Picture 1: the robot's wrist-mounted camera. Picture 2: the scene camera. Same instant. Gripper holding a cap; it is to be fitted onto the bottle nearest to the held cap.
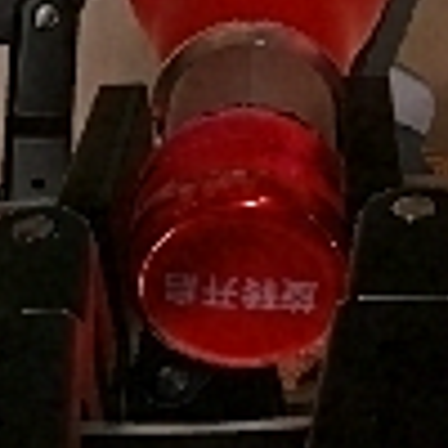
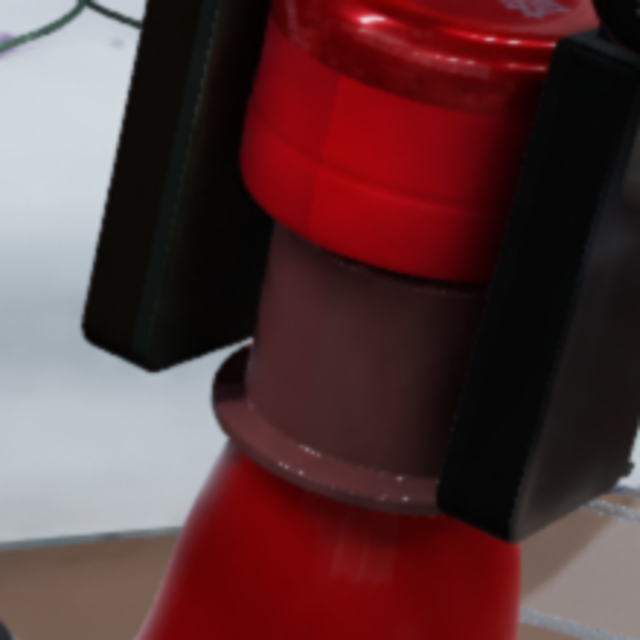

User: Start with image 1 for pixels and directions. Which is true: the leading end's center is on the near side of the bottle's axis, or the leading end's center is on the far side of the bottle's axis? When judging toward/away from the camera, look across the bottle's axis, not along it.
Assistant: far side
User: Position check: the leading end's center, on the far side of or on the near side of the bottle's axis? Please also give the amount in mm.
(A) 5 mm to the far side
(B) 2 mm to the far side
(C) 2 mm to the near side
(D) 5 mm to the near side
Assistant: B
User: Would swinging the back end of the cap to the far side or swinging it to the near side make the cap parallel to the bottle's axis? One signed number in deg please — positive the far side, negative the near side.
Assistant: 0
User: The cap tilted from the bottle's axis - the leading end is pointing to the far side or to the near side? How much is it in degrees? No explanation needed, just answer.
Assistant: 0°
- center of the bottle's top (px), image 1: [249, 180]
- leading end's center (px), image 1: [244, 200]
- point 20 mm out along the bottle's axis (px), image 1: [246, 274]
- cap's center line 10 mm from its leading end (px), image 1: [242, 245]
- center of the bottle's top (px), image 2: [425, 224]
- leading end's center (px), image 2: [414, 201]
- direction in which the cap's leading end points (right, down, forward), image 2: [-0.24, 0.83, 0.51]
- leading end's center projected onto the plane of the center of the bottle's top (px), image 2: [408, 226]
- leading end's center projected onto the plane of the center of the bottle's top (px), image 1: [244, 190]
